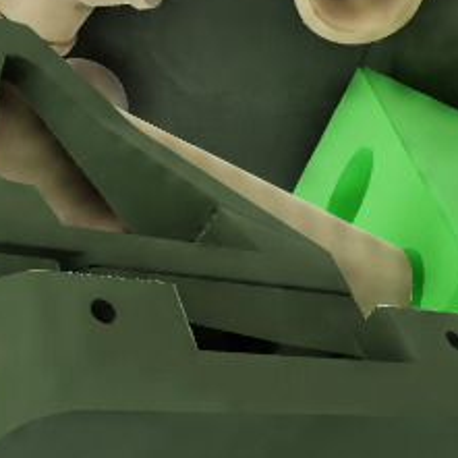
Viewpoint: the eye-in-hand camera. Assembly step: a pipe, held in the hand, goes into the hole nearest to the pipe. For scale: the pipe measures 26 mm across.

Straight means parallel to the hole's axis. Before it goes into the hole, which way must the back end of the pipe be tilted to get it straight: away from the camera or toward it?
The back end must be tilted 9° away from the camera.

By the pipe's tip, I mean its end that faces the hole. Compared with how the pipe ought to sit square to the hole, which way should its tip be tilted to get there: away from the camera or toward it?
Toward it

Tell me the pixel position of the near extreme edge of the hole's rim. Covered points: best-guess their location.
(412, 330)

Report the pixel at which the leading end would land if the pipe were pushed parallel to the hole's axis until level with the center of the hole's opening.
(384, 314)

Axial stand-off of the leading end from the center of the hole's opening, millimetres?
2.5 mm

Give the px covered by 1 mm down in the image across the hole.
5.2

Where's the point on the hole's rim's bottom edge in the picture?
(359, 391)

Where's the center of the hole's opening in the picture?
(386, 318)

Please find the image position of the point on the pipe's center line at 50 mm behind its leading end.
(155, 203)
